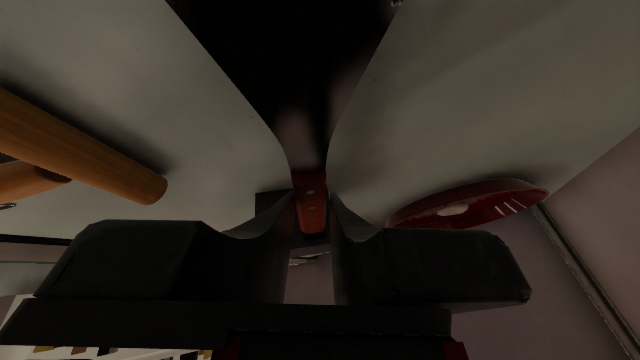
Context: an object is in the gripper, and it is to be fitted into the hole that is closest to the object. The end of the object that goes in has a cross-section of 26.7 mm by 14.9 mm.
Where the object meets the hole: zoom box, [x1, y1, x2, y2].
[270, 170, 370, 270]
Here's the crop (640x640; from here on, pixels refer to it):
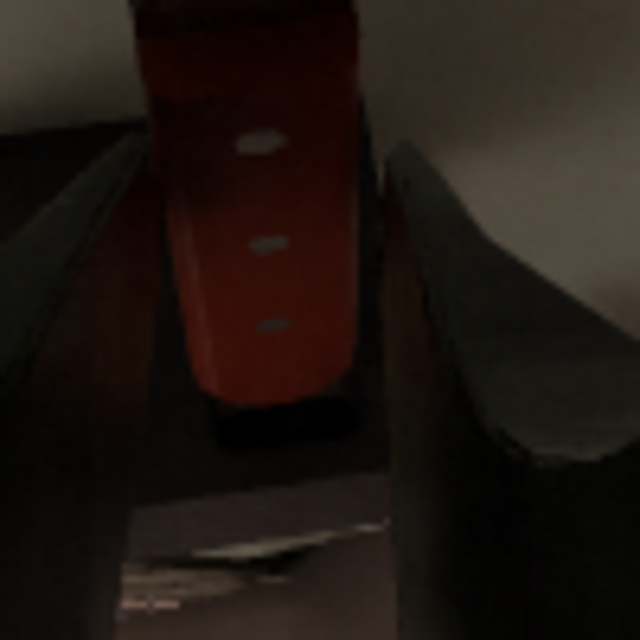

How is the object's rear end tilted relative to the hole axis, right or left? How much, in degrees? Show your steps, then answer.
Leading end at (272, 361)
50 mm back along its center line: (264, 256)
If it were straight, that would be at (261, 260)
The difference has a component of 3.3 px right
At about 7.22 px/mm, that's 3.3 / 7.22 = 0.5 mm
Its rear end leans asin(0.5 / 50) = 1° that way, so its leading end points left
Answer: Right, 1°

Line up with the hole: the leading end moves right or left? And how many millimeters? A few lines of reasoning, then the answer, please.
Leading end at (272, 361), hole at (285, 397)
Gap along the axis ≈ 13.2 mm
Pushed straight in, it lands at (275, 381)
Its miss has a component of 10.7 px left
Scale that way ≈ 5.54 px/mm
Offset = 10.7 / 5.54 = 1.9 mm
Answer: Right, 1.9 mm

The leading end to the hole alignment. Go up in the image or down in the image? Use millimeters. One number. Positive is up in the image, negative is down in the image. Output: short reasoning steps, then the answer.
Leading end at (272, 361), hole at (285, 397)
Gap along the axis ≈ 13.2 mm
Pushed straight in, it lands at (275, 381)
Its miss has a component of 15.9 px up in the image
Scale that way ≈ 5.53 px/mm
Offset = 15.9 / 5.53 = 2.9 mm
Answer: -2.9

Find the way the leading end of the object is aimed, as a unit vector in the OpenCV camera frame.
[-0.01, 0.49, 0.87]
